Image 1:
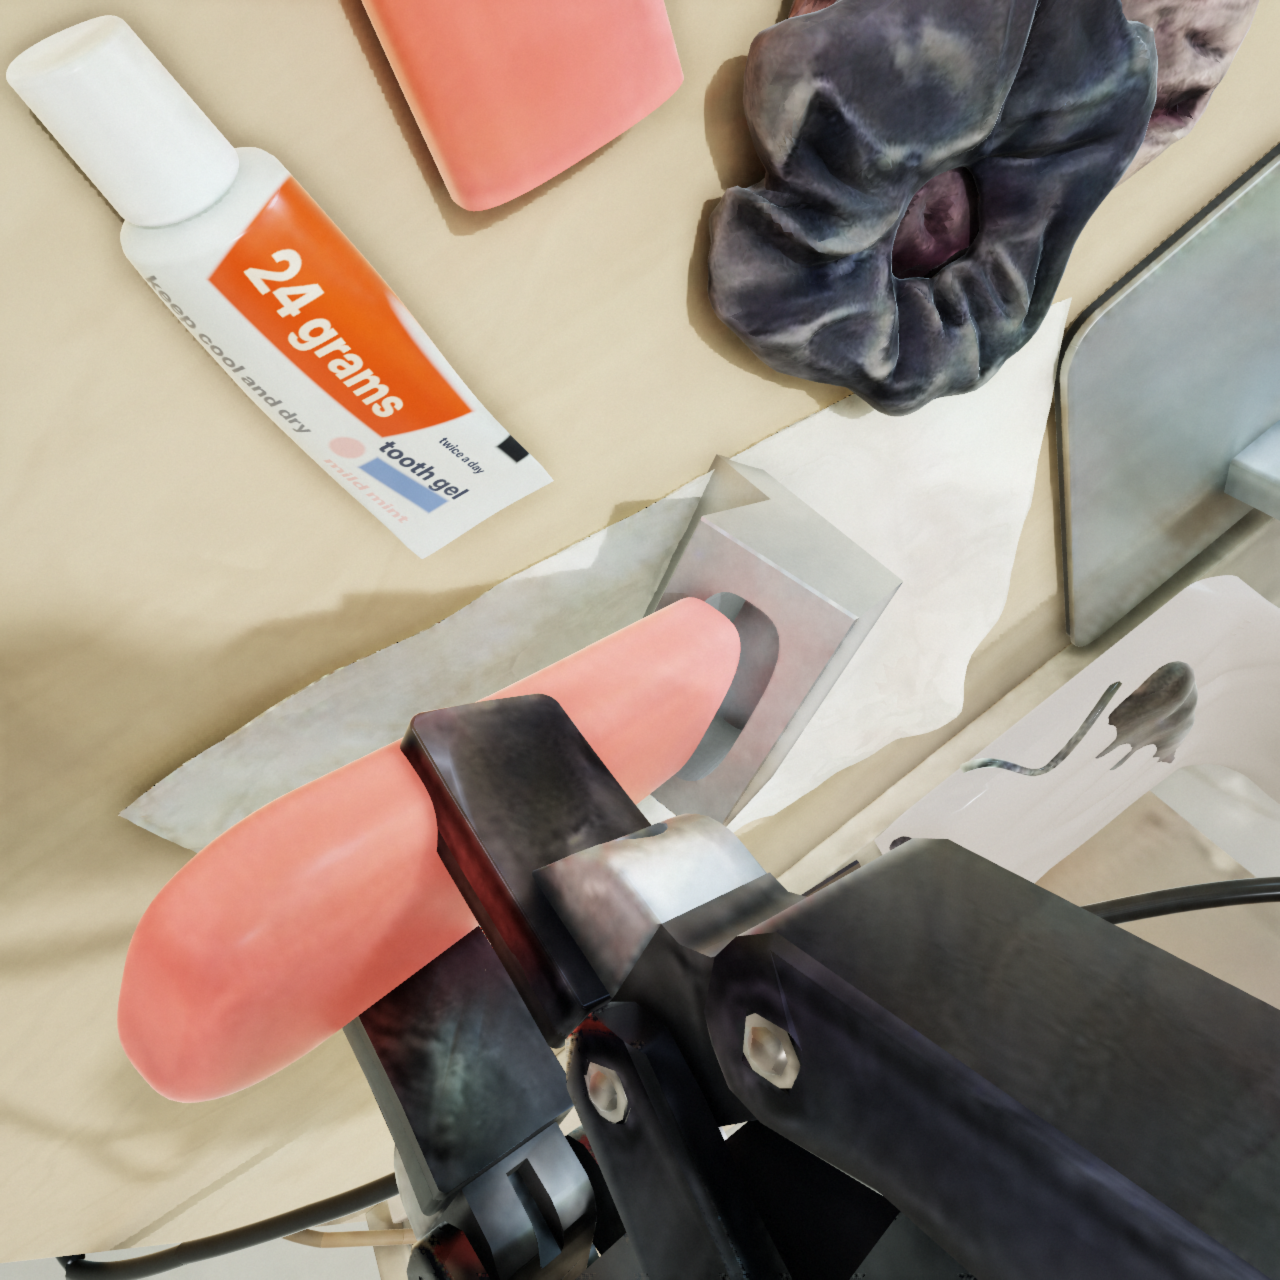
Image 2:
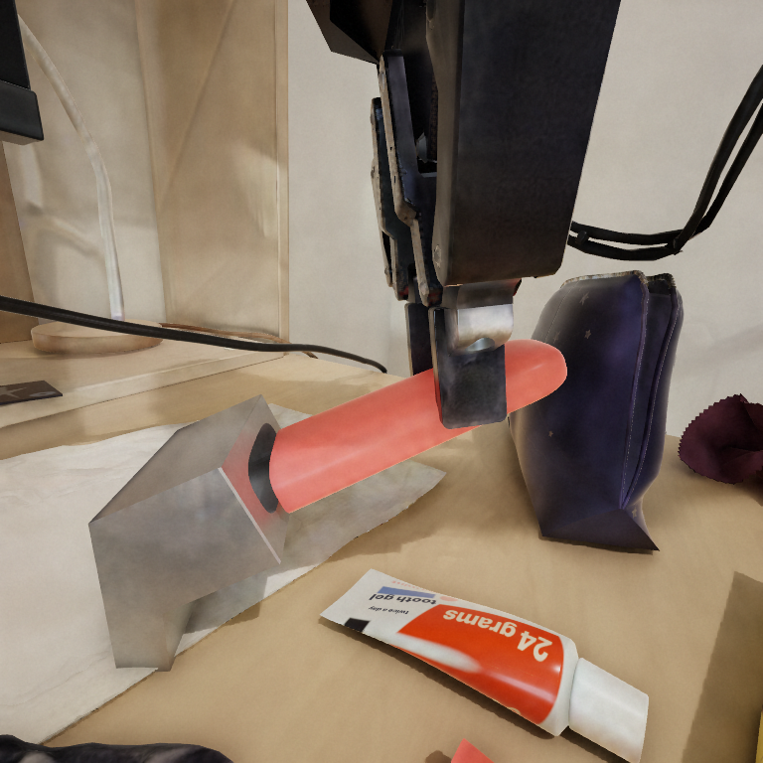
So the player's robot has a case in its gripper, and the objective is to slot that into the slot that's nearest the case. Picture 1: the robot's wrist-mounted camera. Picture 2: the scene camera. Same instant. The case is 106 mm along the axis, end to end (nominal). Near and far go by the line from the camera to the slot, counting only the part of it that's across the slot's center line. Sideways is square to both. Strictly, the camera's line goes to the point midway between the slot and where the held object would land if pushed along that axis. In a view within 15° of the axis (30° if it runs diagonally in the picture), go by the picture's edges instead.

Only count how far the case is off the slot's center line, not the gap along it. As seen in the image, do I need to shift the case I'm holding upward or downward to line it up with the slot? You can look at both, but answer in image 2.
upward

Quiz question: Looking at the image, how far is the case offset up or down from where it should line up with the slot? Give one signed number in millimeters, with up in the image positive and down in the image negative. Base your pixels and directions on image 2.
-3.4 mm

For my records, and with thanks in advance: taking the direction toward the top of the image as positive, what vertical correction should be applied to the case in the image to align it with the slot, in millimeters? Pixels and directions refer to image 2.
+3.4 mm

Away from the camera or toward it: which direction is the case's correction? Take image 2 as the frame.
Toward the camera.

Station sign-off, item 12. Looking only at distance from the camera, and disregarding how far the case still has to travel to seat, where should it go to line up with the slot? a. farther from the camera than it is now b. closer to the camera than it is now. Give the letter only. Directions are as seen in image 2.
b

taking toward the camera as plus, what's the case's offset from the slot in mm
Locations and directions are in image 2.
-4.8 mm
